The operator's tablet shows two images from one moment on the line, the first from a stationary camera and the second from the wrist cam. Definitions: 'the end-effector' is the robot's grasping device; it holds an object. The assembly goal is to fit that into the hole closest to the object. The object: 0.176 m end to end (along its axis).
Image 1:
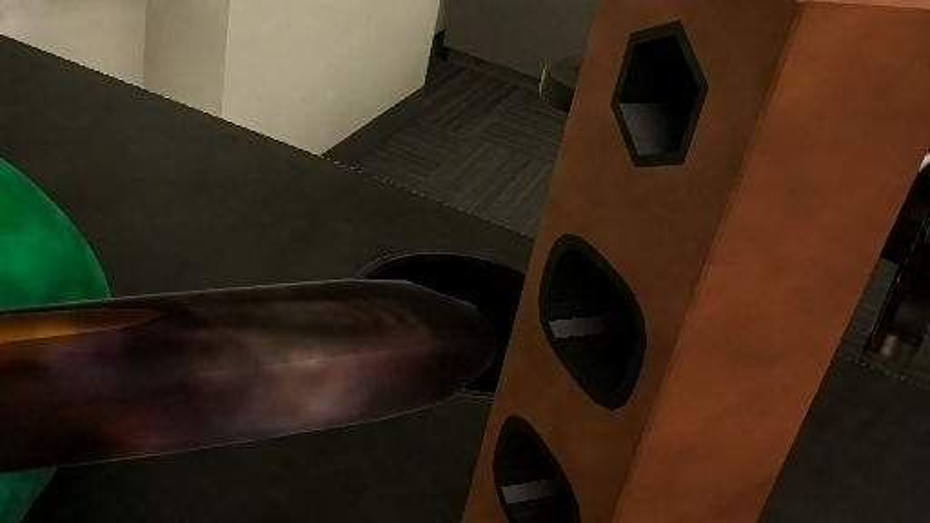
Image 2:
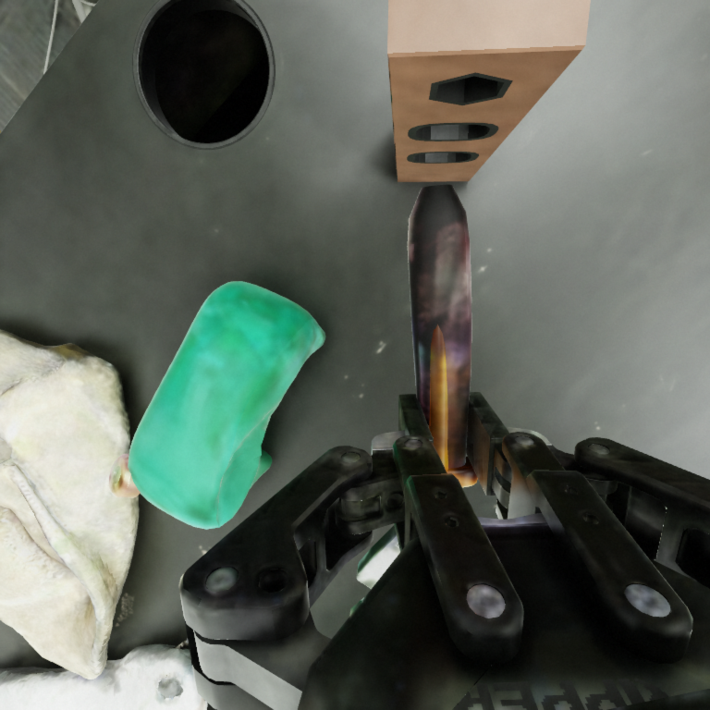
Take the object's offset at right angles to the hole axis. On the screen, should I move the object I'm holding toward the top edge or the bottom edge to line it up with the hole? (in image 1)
top

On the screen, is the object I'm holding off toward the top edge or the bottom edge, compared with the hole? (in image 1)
bottom

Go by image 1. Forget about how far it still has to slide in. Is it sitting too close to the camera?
No

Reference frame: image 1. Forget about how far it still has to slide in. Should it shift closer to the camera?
Yes

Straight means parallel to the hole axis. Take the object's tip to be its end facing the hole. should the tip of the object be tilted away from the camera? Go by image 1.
no
